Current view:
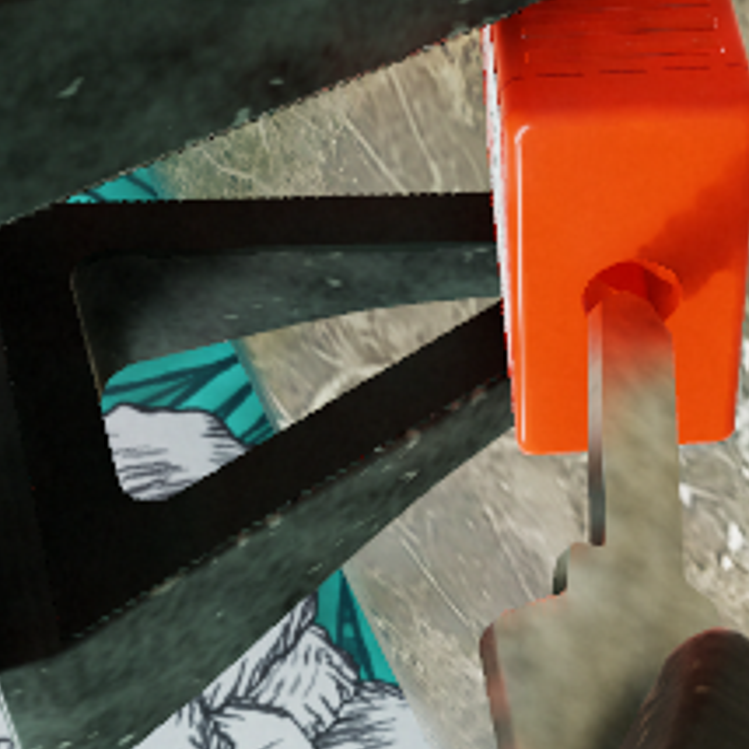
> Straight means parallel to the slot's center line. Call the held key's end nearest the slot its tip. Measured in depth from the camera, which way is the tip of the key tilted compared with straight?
Away from the camera

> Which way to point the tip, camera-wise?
Toward the camera.

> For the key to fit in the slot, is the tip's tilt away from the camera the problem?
Yes

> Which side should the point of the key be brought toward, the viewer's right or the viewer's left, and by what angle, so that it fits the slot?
The viewer's left, 6°

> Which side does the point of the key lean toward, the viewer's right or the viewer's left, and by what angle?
The viewer's right, 6°

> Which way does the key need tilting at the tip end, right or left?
Left
